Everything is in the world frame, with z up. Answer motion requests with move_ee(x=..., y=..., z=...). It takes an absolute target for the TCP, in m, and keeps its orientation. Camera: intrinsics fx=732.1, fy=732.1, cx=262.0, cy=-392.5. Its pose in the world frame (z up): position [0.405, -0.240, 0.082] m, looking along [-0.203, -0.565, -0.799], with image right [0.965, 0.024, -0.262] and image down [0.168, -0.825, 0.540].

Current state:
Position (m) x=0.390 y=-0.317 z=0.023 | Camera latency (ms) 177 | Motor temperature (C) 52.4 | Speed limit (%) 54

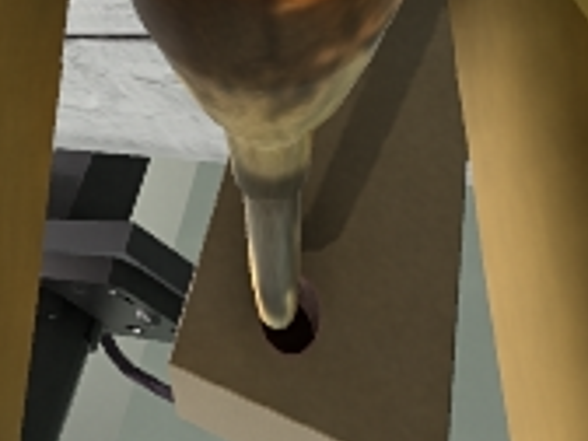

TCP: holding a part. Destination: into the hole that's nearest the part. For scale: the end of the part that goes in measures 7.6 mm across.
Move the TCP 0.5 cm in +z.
move_ee(x=0.390, y=-0.317, z=0.028)
